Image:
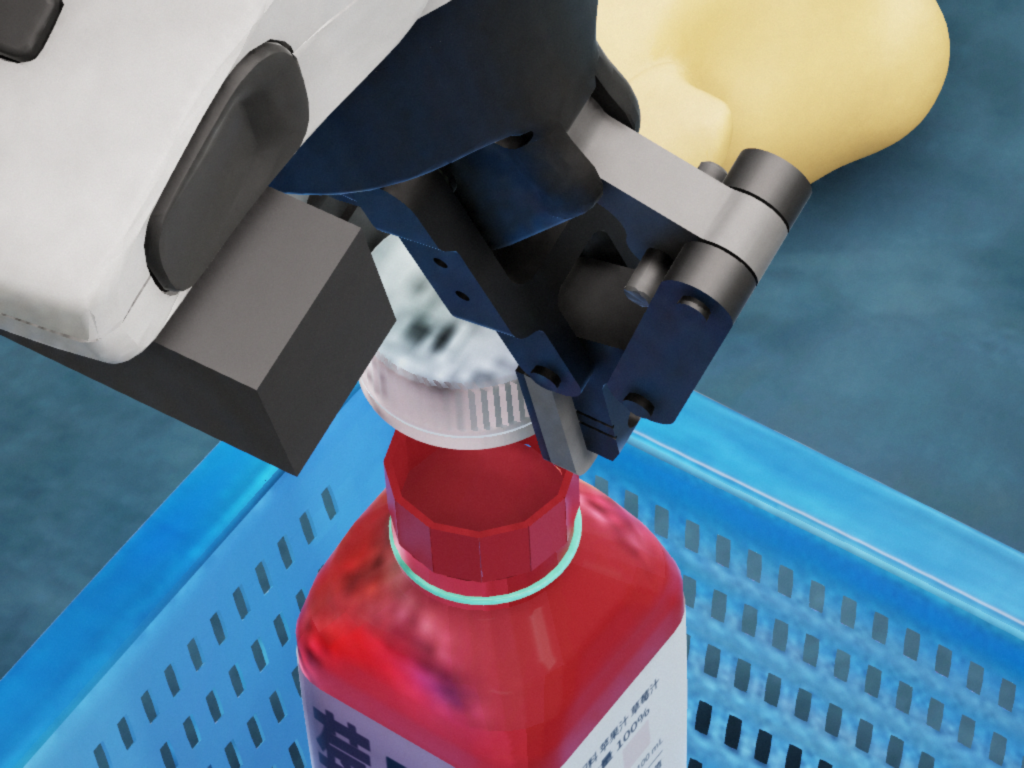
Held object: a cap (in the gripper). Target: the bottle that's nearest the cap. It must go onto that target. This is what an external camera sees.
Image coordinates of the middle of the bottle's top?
(480, 460)
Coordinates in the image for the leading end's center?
(473, 355)
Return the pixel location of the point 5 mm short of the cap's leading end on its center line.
(471, 337)
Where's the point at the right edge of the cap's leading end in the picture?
(591, 346)
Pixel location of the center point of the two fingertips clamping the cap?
(476, 356)
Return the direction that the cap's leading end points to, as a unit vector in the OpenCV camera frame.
[0.05, 0.61, 0.79]
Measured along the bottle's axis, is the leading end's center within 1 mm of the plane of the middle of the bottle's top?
no
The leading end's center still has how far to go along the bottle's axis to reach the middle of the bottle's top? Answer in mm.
33 mm
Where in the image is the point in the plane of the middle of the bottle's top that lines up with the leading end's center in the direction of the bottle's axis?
(481, 475)
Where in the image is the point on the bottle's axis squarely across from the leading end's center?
(472, 340)
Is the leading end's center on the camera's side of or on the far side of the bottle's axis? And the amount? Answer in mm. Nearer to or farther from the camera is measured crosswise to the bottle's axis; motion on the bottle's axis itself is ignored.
3 mm to the camera's side
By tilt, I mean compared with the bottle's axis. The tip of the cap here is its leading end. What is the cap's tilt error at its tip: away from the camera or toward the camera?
The tip is off by 2° away from the camera.
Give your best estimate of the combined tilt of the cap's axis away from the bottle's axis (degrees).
2
